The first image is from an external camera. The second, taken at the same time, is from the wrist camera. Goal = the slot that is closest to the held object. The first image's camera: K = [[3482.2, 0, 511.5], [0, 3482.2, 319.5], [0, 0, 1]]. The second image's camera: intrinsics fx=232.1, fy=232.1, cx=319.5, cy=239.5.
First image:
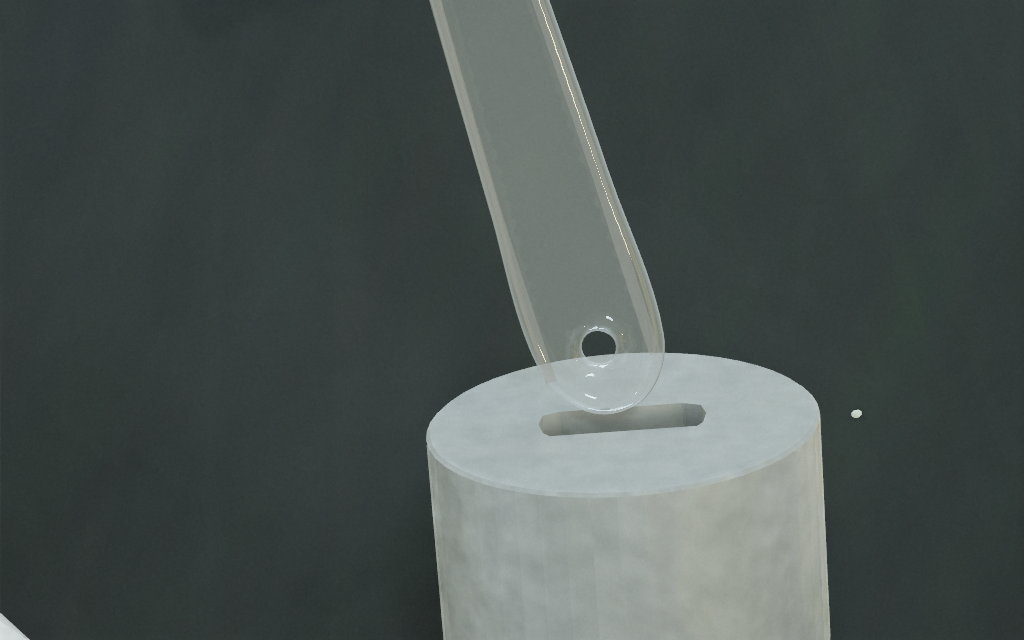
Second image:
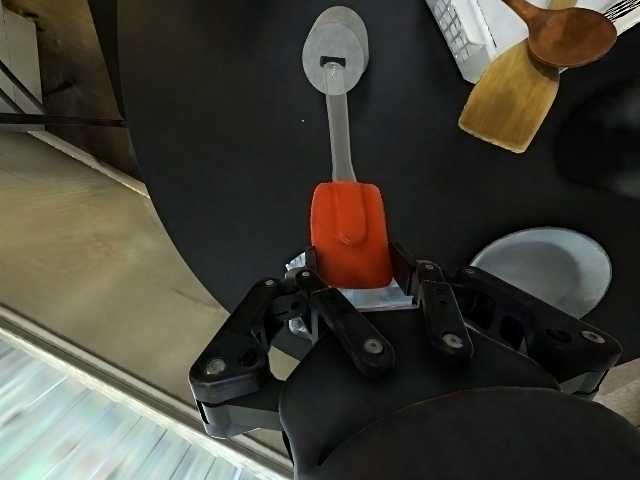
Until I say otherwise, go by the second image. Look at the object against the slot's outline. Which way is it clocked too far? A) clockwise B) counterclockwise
A
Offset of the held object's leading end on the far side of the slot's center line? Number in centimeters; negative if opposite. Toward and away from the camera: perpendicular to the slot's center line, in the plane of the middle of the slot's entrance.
-0.01
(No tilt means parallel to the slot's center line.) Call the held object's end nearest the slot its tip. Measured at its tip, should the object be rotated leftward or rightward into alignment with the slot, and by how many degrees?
Rightward, 15°
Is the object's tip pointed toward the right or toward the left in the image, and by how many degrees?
Toward the left, 15°
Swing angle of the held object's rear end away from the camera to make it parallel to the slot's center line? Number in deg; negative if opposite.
-1
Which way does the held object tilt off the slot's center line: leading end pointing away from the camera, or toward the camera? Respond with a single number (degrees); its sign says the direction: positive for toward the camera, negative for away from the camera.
1
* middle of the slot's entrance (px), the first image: (622, 419)
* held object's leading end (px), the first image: (621, 411)
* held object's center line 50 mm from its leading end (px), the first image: (534, 145)
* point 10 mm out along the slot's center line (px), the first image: (618, 365)
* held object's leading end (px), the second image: (332, 63)
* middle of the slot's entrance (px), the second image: (332, 63)
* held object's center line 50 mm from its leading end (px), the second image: (335, 92)
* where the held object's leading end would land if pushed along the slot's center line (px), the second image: (332, 63)
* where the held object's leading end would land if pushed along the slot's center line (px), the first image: (621, 419)
